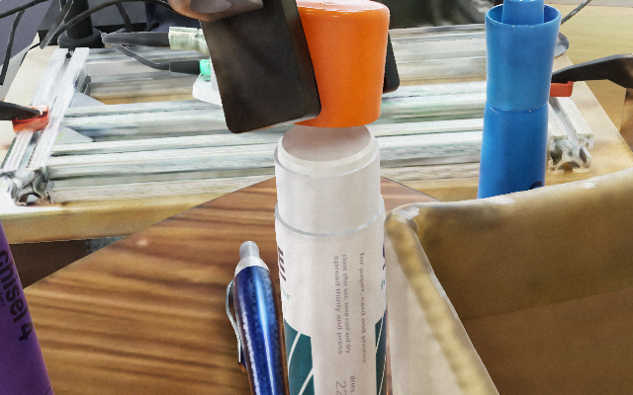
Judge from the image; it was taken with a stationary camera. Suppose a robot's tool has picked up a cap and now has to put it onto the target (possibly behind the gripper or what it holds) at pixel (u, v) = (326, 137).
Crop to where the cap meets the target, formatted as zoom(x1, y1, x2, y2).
zoom(210, 0, 490, 280)
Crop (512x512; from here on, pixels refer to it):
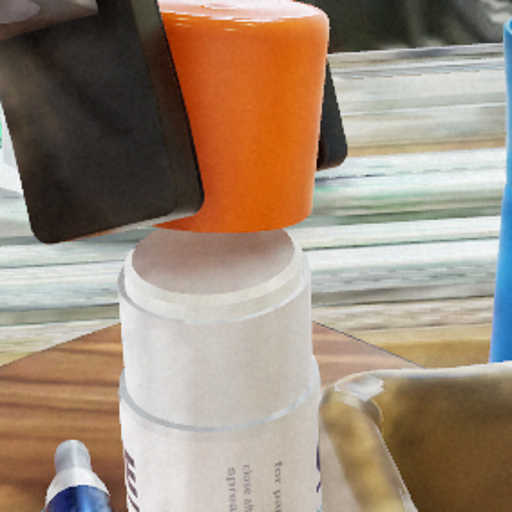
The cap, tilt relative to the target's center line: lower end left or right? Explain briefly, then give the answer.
Lower end at (203, 205)
20 mm back along its center line: (213, 47)
If it were straight, that would be at (193, 57)
The difference has a component of 20.5 px right
At about 8.23 px/mm, that's 20.5 / 8.23 = 2.5 mm
Its top leans asin(2.5 / 20) = 7° that way, so its lower end points left
Final answer: left
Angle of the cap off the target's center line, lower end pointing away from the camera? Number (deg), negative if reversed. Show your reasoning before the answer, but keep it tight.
If it were straight, the cap would be seen about 63° from end-on
It's seen about 76° from end-on
Its top leans 76 - 63 = 13° farther from the camera, so its lower end points closer to the camera
Final answer: -13
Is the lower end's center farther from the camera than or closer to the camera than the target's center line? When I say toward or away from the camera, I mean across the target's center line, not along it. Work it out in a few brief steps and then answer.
Lower end at (203, 205), target at (212, 251)
Gap along the axis ≈ 5.3 mm
Pushed straight on, it lands at (205, 242)
Its miss has a component of 9.7 px farther from the camera
Scale that way ≈ 3.71 px/mm
Offset = 9.7 / 3.71 = 2.6 mm
Final answer: farther
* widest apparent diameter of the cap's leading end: 217 px
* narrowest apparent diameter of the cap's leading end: 52 px
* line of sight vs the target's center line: 62°
